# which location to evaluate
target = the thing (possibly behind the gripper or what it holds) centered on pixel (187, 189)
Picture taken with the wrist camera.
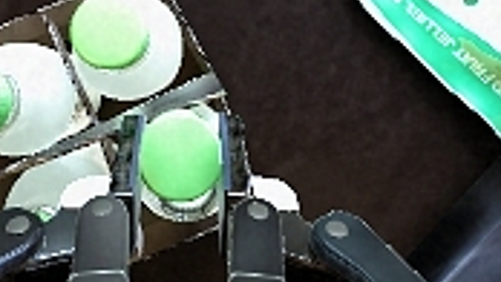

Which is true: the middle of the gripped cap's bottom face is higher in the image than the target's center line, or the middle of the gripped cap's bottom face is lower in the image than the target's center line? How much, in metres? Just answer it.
higher, 0.0123 m

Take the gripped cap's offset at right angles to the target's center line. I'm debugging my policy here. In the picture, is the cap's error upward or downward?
Upward

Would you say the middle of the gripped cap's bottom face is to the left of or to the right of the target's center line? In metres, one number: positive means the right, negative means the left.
-0.0022

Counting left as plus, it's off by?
2.2 mm

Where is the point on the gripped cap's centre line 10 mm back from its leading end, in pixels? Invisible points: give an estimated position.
x=180, y=154

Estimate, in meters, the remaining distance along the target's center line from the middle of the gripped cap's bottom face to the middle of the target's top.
Unclear when looking along the axis: about 0.0000 to 0.0110 m. A side view would help.

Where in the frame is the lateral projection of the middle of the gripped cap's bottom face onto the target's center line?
x=187, y=191

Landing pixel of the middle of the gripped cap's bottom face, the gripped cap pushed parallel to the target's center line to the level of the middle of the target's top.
x=180, y=149
